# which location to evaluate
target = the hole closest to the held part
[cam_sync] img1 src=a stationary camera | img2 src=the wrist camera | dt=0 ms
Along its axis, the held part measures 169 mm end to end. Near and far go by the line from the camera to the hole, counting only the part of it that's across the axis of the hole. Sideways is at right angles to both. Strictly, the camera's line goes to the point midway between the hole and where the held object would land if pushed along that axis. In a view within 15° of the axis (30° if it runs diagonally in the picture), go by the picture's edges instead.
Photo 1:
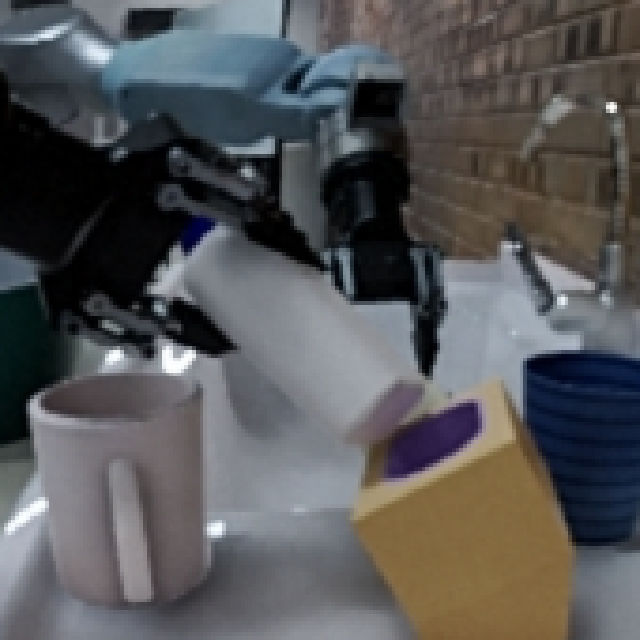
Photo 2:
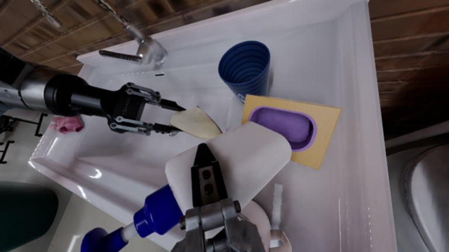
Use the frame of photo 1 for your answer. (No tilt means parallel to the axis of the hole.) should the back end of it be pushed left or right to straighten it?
right
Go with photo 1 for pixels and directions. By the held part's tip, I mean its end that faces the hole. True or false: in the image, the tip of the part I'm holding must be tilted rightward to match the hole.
False
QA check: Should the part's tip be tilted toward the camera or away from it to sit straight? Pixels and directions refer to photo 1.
The tip should be tilted 24° away from the camera.
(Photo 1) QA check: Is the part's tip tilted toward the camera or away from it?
The tip is tilted 24° toward the camera.
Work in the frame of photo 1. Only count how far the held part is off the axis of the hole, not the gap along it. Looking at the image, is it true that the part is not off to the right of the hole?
Yes
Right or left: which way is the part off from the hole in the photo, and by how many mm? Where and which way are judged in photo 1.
Left, 12.8 mm
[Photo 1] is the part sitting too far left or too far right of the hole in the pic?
too far left
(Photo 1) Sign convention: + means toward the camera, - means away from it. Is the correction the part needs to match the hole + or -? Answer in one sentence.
The correction is +.
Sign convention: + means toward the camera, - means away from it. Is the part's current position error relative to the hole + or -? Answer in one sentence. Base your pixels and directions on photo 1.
The error is -.
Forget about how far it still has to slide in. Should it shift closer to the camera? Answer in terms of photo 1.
Yes
